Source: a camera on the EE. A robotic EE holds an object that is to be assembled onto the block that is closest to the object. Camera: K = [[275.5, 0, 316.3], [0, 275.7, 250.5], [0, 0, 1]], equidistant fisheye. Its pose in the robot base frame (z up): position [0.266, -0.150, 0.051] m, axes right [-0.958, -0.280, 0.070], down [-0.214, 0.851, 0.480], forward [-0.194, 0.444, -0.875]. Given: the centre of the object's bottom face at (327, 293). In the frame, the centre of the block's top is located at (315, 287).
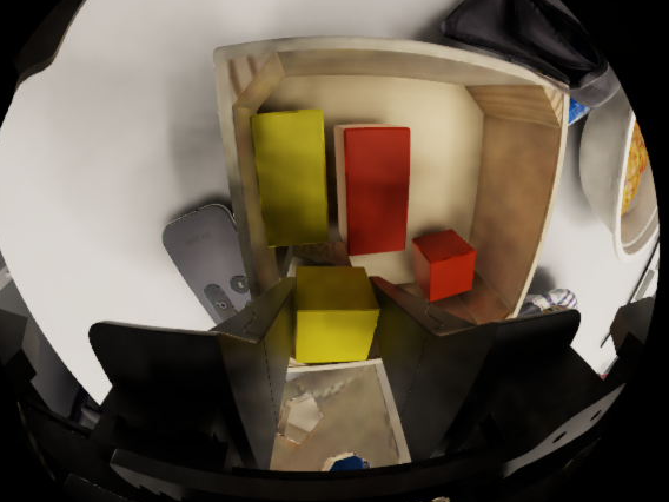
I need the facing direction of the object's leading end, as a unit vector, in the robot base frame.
[0.02, -0.02, -1.00]
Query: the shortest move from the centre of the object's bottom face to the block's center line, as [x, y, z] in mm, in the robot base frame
[3.3, 5.6, 0.0]
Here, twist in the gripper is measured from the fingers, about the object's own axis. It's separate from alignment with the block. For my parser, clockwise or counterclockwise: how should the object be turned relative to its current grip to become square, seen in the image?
counterclockwise
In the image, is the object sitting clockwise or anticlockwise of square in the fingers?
clockwise
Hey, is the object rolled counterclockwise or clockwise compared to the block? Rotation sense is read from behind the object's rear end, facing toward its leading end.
counterclockwise
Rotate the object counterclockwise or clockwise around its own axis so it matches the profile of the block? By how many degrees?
13° clockwise
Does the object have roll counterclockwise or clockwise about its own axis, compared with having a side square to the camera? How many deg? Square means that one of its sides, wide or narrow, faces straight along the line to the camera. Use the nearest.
13° clockwise
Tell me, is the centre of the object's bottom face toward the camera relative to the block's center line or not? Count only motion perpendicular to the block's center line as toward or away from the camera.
yes
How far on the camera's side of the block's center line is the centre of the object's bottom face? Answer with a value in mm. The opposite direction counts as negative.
3.8
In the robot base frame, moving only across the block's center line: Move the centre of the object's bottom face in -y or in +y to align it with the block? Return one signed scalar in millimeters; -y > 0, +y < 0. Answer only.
-5.6
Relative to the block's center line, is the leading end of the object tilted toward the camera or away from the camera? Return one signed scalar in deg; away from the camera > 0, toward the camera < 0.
-2
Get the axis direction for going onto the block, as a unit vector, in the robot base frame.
[0.00, 0.00, -1.00]
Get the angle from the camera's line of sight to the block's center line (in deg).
36
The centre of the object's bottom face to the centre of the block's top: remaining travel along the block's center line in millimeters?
11.0 mm
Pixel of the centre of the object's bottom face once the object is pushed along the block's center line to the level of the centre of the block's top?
(325, 279)
